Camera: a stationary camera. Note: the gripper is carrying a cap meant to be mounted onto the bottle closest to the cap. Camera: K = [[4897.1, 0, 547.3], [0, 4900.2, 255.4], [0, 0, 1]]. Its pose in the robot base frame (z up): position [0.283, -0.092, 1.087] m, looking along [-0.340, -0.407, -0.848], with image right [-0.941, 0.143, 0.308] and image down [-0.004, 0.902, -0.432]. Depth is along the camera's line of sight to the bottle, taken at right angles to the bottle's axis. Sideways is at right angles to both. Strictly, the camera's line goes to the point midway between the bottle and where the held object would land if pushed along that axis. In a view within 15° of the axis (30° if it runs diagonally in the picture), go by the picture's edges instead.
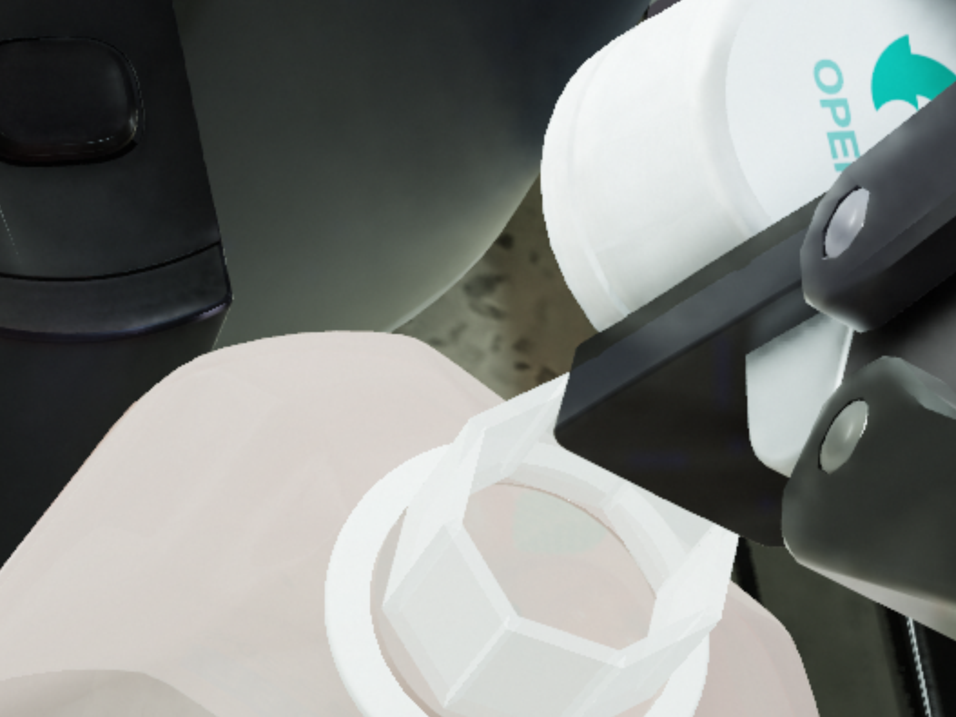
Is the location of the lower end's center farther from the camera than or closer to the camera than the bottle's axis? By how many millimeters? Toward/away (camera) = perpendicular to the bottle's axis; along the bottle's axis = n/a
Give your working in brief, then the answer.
Lower end at x=721, y=217, bottle at x=594, y=518
Gap along the axis ≈ 34.1 mm
Pushed straight on, it lands at x=576, y=404
Its miss has a component of 77.3 px farther from the camera
Scale that way ≈ 10.86 px/mm
Offset = 77.3 / 10.86 = 7.1 mm
So: 7.1 mm farther
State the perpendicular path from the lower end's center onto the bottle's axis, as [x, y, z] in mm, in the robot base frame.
[0.0, 9.8, 0.0]
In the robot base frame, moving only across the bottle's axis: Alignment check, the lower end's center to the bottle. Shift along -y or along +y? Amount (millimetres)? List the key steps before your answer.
Move right ≈ 6.7 mm, along [-0.73, 0.69, 0.00]
Move farther from the camera ≈ -7.1 mm, along [-0.69, -0.73, 0.00]
y: 6.7 × 0.69 + -7.1 × -0.73 = 9.8 mm
So: 9.8 mm +y
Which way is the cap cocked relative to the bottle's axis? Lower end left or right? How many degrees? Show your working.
Lower end at x=721, y=217
20 mm back along its center line: x=869, y=121
If it were straight, that would be at x=816, y=93
The difference has a component of 58.6 px right
At about 14.16 px/mm, that's 58.6 / 14.16 = 4.1 mm
Its upper end leans asin(4.1 / 20) = 12° that way, so its lower end points left
So: 12 deg left
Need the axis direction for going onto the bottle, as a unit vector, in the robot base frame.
[0.00, 0.00, -1.00]
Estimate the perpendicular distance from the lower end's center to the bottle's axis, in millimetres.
9.8
